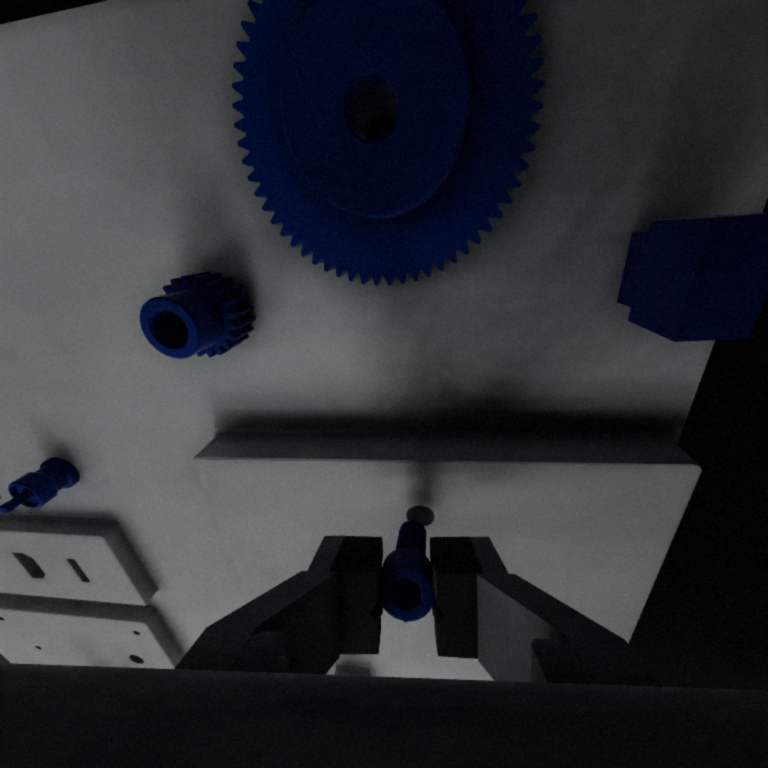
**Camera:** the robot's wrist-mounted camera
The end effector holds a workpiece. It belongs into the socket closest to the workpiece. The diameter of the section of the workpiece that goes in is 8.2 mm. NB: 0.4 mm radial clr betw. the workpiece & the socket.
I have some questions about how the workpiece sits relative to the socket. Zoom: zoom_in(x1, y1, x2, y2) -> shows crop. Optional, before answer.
zoom_in(330, 480, 530, 680)
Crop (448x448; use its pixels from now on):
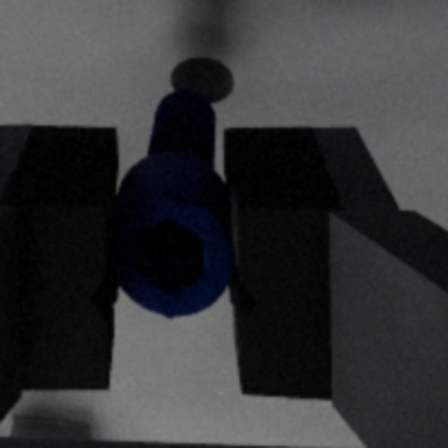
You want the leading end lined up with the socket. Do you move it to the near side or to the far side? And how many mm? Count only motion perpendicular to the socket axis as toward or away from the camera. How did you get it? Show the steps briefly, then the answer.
Leading end at [185, 117], socket at [202, 81]
Gap along the axis ≈ 6.5 mm
Pushed straight in, it lands at [187, 79]
Its miss has a component of 0.5 px to the near side
Scale that way ≈ 5.01 px/mm
Offset = 0.5 / 5.01 = 0.1 mm
Final answer: Far side, 0.1 mm
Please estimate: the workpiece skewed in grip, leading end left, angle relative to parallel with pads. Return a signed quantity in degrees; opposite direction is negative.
-5
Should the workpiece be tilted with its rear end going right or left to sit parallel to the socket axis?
Right
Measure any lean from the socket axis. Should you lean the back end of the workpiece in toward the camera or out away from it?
away
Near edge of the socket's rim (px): [203, 58]
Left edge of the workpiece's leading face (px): [155, 113]
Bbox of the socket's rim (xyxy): [171, 58, 234, 103]
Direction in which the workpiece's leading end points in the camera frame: [0.15, -0.03, 0.99]
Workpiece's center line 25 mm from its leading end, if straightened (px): [175, 314]
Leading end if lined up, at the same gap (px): [201, 119]
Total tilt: 23°
